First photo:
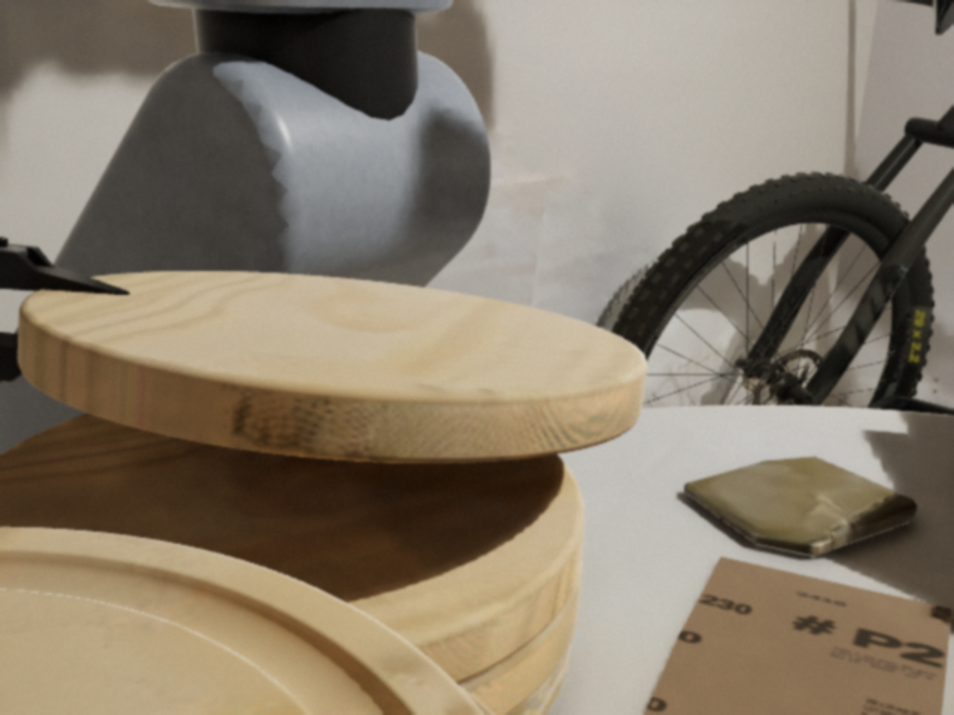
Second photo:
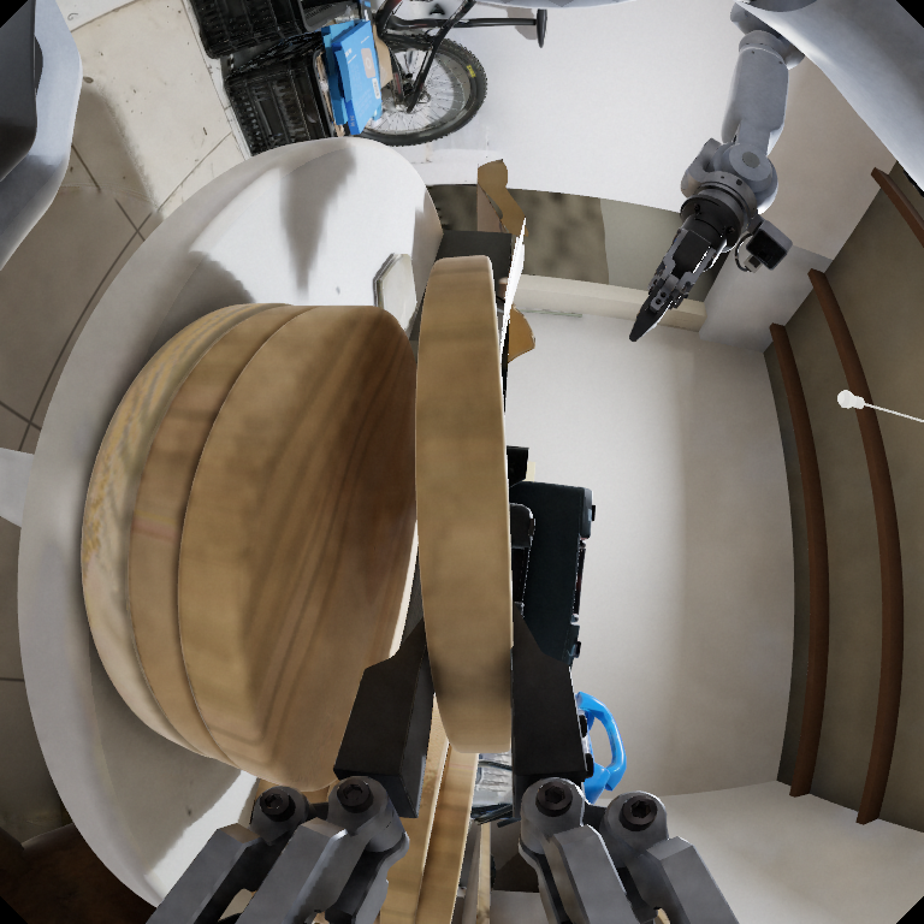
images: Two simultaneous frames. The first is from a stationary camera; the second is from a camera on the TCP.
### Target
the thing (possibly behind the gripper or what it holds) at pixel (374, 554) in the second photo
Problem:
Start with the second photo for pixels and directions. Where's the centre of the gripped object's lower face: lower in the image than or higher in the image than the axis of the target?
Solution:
Higher

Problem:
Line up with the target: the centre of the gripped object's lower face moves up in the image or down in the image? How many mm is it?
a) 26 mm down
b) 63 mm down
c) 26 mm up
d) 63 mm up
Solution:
a

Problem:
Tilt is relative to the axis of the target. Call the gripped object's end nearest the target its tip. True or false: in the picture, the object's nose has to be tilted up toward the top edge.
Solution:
True

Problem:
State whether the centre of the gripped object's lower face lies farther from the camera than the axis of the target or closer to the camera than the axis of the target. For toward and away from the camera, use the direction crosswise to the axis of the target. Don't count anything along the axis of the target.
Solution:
Farther

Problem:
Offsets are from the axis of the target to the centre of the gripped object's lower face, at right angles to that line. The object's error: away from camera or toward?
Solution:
Away from the camera.
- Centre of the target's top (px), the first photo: (279,484)
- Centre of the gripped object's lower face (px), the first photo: (340,373)
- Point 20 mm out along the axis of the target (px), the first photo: (277,429)
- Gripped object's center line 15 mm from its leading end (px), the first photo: (344,330)
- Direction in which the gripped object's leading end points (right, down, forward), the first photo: [-0.11, 0.97, 0.19]
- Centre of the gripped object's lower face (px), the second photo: (459,505)
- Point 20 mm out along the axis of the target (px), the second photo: (419,561)
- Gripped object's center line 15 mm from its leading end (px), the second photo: (493,504)
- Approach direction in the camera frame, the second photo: [-0.99, -0.11, 0.10]
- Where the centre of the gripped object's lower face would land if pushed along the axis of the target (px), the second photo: (386,496)
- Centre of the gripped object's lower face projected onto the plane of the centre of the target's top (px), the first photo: (341,462)

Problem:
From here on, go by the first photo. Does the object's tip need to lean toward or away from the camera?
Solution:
It needs to lean away from the camera.

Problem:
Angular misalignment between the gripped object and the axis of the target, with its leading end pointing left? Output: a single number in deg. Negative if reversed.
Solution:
5

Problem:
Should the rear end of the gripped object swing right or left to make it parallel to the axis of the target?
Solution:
Left
